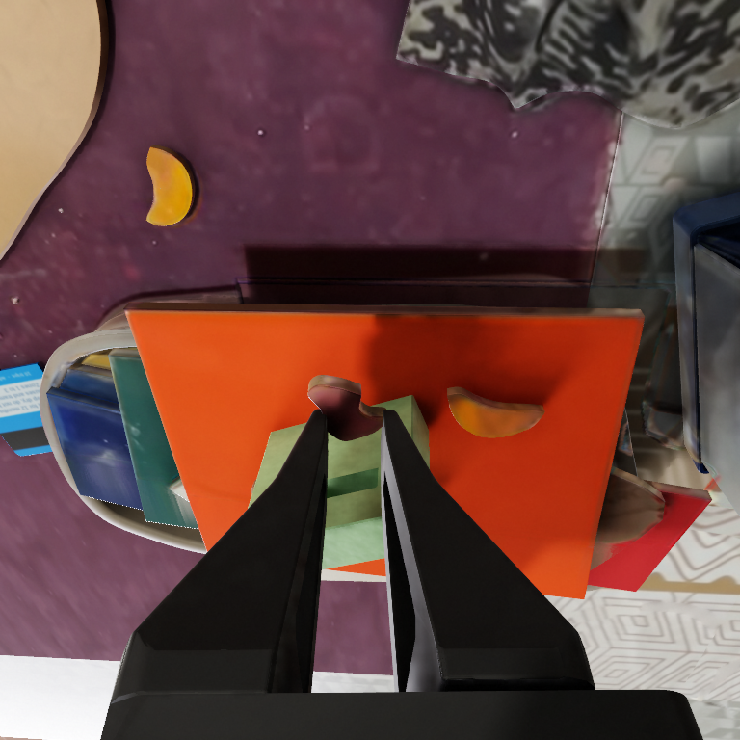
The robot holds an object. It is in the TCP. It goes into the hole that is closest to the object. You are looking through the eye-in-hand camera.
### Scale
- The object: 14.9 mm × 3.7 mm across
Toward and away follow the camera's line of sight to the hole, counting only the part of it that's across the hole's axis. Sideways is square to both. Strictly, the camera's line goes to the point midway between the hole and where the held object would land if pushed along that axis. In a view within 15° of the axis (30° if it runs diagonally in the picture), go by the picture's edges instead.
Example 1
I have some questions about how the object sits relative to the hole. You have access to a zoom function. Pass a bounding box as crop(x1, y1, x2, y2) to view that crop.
crop(290, 350, 530, 590)
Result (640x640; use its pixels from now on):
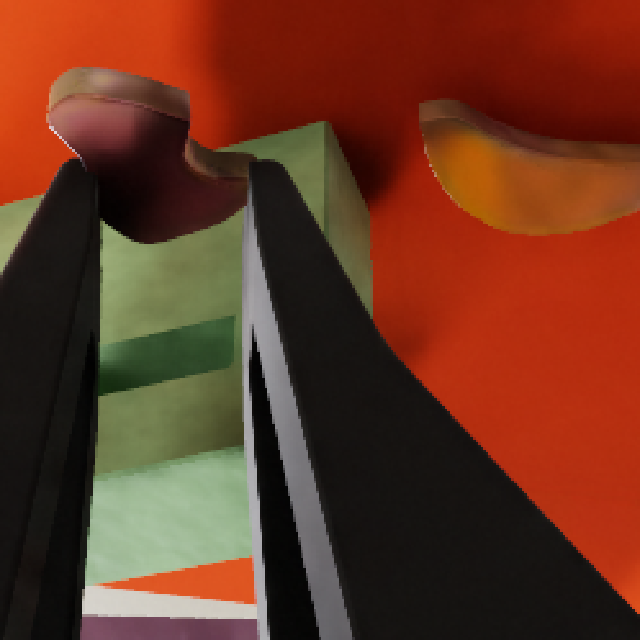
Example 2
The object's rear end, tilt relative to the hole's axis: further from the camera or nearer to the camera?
Nearer
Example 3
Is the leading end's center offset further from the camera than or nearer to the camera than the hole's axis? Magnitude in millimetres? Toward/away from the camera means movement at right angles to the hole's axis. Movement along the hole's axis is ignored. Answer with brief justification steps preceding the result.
Leading end at (201, 216), hole at (152, 358)
Gap along the axis ≈ 20.8 mm
Pushed straight in, it lands at (278, 362)
Its miss has a component of 66.8 px nearer to the camera
Scale that way ≈ 6.57 px/mm
Offset = 66.8 / 6.57 = 10.2 mm
So: Nearer, 10.2 mm
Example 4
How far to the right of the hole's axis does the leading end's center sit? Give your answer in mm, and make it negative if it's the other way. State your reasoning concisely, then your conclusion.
Leading end at (201, 216), hole at (152, 358)
Gap along the axis ≈ 20.8 mm
Pushed straight in, it lands at (278, 362)
Its miss has a component of 107.6 px to the right
Scale that way ≈ 9.72 px/mm
Offset = 107.6 / 9.72 = 11.1 mm
So: 11.1
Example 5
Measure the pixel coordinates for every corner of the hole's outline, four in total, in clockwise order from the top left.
(78, 350), (236, 314), (232, 366), (68, 402)
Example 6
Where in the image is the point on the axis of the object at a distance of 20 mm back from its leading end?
(86, 90)
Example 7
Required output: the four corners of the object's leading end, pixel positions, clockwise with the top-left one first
(146, 222), (257, 180), (259, 211), (146, 252)
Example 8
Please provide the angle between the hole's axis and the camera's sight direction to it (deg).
49°
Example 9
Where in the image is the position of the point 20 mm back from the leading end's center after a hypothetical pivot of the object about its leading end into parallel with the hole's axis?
(116, 53)
